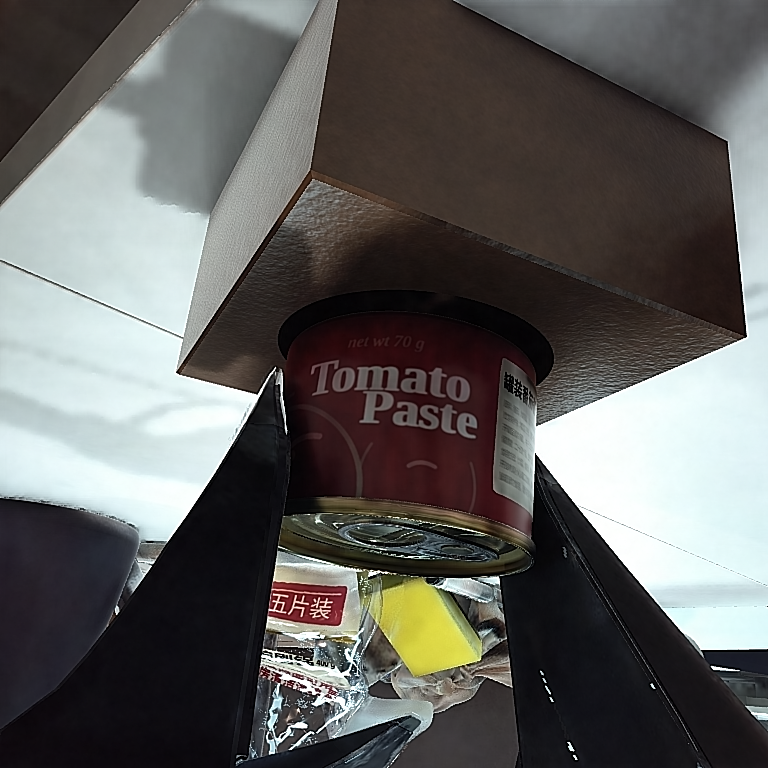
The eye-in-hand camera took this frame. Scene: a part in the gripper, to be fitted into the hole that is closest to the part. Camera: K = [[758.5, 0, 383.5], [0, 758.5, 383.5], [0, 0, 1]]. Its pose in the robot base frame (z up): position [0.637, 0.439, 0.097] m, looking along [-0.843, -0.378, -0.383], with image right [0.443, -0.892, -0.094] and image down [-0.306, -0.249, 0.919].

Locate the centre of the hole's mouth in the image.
(414, 358)
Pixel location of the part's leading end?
(411, 369)
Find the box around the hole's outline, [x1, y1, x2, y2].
[277, 290, 552, 408]
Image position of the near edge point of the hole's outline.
(420, 290)
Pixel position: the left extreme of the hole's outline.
(278, 347)
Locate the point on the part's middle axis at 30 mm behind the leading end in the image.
(396, 507)
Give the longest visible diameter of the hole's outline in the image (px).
277 px
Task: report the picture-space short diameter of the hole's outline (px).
117 px
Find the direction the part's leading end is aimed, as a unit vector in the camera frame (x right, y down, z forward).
[0.11, -0.91, 0.40]
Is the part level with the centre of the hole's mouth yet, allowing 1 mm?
Yes
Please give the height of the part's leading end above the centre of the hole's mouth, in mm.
1 mm
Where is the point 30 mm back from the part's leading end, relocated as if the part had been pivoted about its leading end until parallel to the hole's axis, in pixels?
(398, 508)
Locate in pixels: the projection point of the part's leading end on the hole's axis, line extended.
(413, 362)
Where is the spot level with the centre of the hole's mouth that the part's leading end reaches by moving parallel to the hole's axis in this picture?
(411, 365)
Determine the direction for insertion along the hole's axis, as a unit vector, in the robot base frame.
[0.00, 0.00, -1.00]
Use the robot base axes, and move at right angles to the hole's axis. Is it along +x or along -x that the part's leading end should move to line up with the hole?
+x
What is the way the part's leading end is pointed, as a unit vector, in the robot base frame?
[-0.01, -0.02, -1.00]
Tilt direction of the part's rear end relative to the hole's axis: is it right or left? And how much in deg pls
Left, 1°
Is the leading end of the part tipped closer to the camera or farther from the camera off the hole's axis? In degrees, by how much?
Farther, 1°
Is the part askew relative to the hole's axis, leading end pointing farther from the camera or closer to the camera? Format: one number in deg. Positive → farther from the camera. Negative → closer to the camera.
1
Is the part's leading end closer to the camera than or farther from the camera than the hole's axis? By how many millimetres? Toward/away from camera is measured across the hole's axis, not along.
Farther, 4 mm
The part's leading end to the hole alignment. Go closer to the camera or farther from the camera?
Closer
